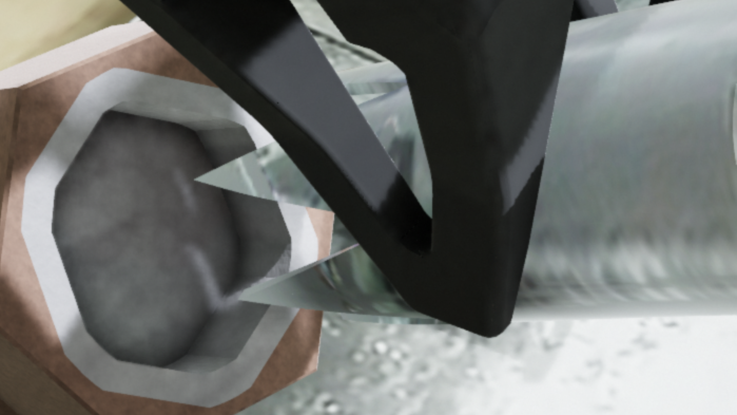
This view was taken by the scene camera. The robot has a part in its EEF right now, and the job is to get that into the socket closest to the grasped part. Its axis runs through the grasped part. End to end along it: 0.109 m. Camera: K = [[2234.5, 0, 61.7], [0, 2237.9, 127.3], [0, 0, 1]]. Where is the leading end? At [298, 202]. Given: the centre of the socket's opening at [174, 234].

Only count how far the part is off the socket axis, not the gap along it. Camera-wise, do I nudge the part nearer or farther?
nearer

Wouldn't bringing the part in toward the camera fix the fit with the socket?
Yes

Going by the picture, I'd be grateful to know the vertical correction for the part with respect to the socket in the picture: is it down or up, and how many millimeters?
Down, 4 mm

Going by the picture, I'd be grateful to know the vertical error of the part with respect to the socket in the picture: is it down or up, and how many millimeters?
Up, 4 mm

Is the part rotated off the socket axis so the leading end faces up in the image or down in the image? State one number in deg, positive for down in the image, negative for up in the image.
3.3

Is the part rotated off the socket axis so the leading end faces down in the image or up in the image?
Down

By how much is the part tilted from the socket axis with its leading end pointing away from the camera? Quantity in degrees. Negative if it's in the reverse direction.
1.1

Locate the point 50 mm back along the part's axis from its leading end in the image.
[515, 175]

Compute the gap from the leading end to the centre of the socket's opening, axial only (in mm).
6 mm

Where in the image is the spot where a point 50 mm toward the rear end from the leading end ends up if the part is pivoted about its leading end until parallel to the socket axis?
[521, 196]

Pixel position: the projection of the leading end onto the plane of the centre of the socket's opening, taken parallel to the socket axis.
[273, 203]
